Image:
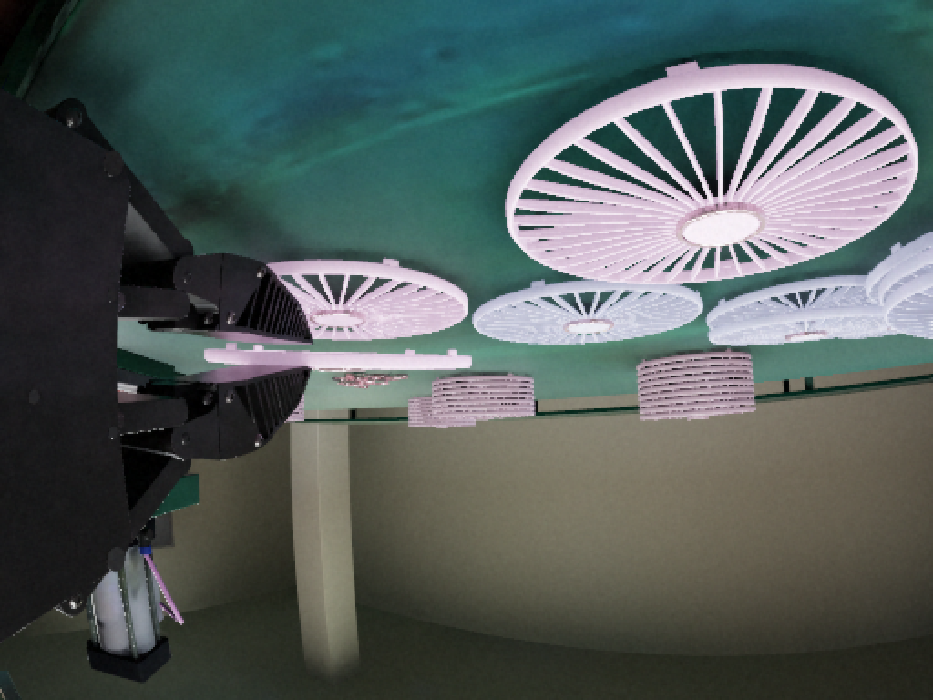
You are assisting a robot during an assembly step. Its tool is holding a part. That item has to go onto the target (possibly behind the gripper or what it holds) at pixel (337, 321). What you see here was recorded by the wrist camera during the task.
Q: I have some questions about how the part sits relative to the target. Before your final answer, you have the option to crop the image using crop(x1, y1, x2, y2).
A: crop(220, 190, 550, 520)
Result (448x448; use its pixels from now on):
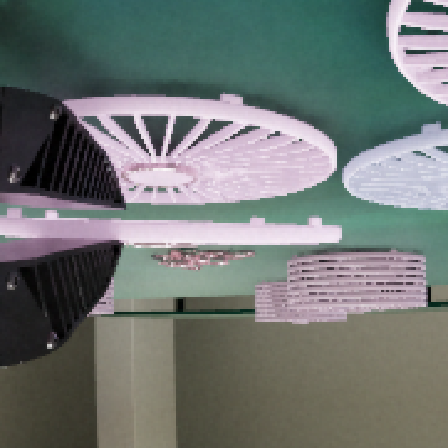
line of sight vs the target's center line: 77°
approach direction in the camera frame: [-0.02, -0.99, 0.17]
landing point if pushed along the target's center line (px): [160, 178]
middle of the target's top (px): [159, 179]
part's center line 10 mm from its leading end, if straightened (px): [159, 239]
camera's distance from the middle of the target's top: 26.0 cm
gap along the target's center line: 14 mm
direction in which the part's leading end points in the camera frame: [0.03, -1.00, 0.01]
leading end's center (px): [159, 213]
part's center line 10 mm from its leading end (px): [159, 239]
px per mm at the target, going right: 2.5
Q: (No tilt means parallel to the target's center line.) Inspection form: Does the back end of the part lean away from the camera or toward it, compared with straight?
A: The back end leans 10° away from the camera.
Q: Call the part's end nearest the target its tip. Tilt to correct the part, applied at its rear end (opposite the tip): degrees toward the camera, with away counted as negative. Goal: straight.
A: 10°
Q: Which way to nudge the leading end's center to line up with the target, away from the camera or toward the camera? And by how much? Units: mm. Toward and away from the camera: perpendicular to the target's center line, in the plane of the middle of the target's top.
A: Can't tell exactly from this view: probably between 11 mm toward and 7 mm away. A closer look or another angle would help.
